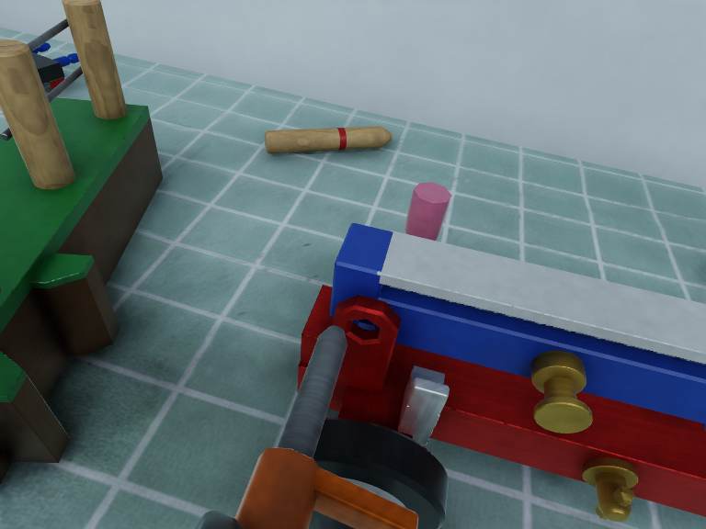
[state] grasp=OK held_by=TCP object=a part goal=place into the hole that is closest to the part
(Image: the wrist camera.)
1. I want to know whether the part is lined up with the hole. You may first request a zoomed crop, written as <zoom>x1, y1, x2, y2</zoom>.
<zoom>270, 250, 460, 440</zoom>
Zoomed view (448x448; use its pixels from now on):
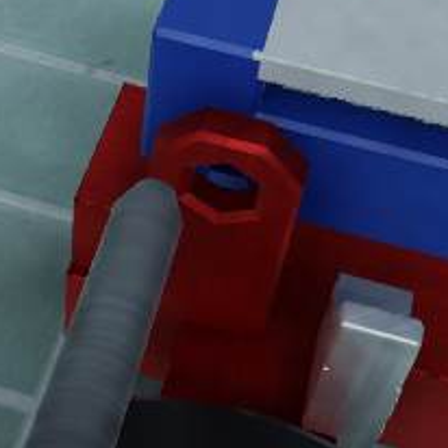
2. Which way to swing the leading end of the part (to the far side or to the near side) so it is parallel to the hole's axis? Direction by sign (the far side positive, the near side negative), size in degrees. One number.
-1
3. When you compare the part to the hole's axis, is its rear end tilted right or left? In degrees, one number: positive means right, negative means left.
1
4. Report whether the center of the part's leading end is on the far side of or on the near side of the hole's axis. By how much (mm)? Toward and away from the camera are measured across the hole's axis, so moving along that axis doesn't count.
6 mm to the near side
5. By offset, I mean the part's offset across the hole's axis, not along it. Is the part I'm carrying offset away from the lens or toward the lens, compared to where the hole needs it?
It's offset toward the lens.
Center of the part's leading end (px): (156, 190)
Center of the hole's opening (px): (221, 194)
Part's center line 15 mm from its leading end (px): (120, 298)
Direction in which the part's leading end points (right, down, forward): [0.23, -0.64, 0.74]
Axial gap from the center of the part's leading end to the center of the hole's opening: 7 mm
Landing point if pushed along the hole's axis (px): (173, 144)
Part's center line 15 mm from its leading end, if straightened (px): (118, 298)
